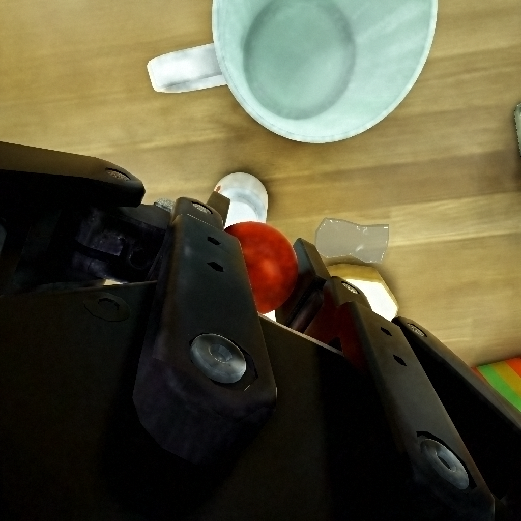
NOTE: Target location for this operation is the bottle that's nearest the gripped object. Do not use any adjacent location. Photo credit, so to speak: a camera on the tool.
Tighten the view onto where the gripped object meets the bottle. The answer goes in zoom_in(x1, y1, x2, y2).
zoom_in(150, 160, 380, 390)
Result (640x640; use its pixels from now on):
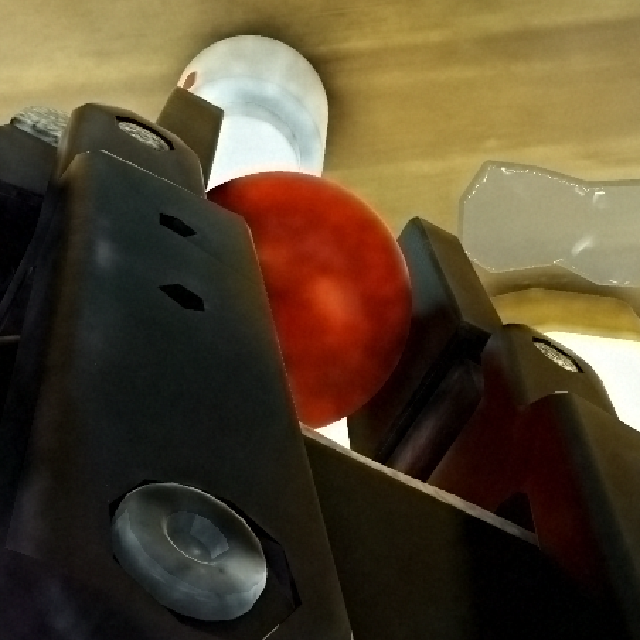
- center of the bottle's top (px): [238, 176]
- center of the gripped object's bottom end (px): [278, 297]
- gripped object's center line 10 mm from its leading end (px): [282, 327]
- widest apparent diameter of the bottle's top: 126 px
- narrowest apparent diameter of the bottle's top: 119 px
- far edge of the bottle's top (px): [230, 234]
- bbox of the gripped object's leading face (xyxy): [147, 169, 407, 416]
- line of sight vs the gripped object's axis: 18°
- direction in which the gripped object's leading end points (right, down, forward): [-0.07, -0.30, 0.95]
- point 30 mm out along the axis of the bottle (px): [226, 232]
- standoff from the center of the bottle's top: 65 mm
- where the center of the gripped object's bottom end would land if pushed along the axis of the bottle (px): [285, 151]
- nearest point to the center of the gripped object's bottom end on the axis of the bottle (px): [205, 333]

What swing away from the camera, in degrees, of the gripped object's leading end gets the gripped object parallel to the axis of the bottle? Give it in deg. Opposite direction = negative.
-5

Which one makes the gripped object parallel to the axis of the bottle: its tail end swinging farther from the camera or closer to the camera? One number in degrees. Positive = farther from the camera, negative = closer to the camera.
5

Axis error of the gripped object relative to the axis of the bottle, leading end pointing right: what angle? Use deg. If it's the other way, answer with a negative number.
-3

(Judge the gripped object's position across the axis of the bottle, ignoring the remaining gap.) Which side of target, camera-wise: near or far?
Near.
